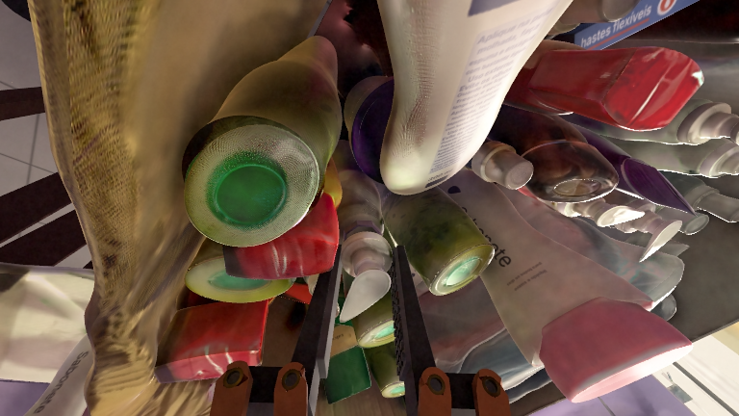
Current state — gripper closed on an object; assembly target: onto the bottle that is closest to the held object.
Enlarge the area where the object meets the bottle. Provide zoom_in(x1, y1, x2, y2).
zoom_in(320, 200, 430, 310)
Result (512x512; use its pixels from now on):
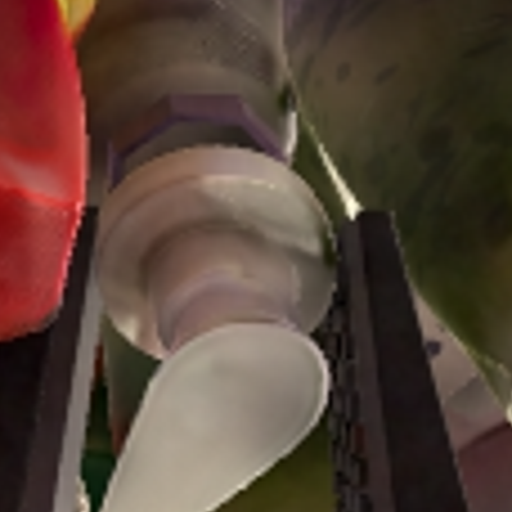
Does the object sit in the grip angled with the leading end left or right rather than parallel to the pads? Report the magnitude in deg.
4° left
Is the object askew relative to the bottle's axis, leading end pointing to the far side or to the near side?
Far side
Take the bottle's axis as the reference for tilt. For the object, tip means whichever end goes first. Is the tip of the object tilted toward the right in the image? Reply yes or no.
yes
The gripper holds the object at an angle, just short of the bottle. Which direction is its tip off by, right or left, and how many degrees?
Right, 5 degrees
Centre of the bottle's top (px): (196, 185)
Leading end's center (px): (210, 242)
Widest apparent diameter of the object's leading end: 235 px
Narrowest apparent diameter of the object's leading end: 187 px
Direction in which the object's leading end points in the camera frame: [-0.07, -0.45, 0.89]
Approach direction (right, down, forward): [-0.19, -0.53, 0.83]
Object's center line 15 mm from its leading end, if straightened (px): (232, 327)
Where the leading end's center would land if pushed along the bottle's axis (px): (195, 182)
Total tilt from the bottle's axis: 9°
